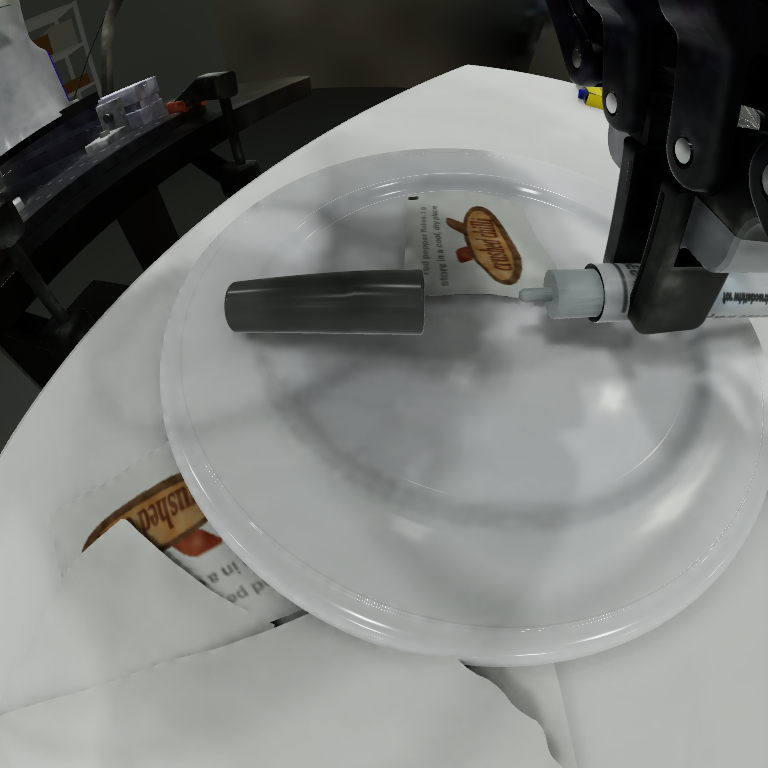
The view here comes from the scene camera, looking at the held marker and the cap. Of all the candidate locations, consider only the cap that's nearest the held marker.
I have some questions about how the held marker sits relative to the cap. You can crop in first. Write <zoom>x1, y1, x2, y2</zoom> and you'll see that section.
<zoom>400, 90, 730, 420</zoom>
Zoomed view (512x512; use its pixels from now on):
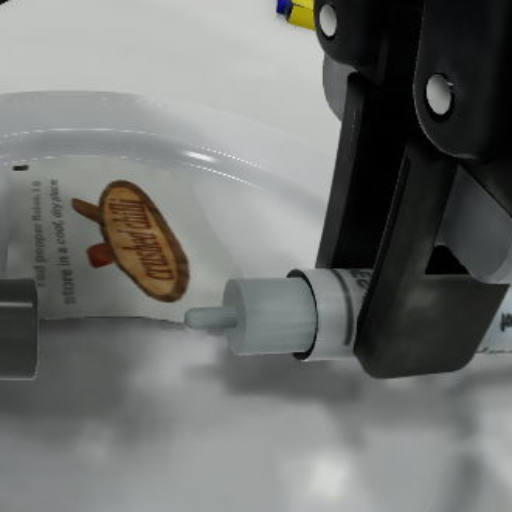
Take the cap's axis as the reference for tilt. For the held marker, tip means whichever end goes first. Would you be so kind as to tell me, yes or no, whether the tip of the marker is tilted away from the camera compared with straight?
Yes
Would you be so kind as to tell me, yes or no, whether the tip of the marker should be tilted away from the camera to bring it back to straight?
No
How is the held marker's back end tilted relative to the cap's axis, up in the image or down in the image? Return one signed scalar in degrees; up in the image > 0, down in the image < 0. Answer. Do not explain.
6
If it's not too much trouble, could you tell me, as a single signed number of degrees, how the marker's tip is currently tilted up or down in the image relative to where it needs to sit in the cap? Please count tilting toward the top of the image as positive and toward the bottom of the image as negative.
-6°
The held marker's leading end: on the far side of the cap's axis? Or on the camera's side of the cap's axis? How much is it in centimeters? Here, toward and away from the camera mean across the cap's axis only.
Unclear from this view: somewhere between 1.60 cm to the camera's side and 0.40 cm to the far side. I'd look again from closer, or from another side.
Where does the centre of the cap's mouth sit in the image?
[35, 329]
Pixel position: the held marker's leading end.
[183, 319]
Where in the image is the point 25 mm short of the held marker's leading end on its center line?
[333, 314]
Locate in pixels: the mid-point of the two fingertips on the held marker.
[388, 321]
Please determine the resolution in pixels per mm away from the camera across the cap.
0.3
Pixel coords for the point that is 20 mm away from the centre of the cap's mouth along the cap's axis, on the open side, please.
[168, 332]
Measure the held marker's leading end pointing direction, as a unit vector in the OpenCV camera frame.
[-0.99, 0.08, 0.14]
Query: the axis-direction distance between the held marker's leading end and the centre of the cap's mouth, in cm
2.15
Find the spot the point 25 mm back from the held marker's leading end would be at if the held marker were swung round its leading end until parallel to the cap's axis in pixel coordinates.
[329, 329]
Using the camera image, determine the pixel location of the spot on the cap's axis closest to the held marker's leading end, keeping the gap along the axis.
[177, 332]
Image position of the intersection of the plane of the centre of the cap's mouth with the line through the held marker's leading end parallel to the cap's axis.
[36, 315]
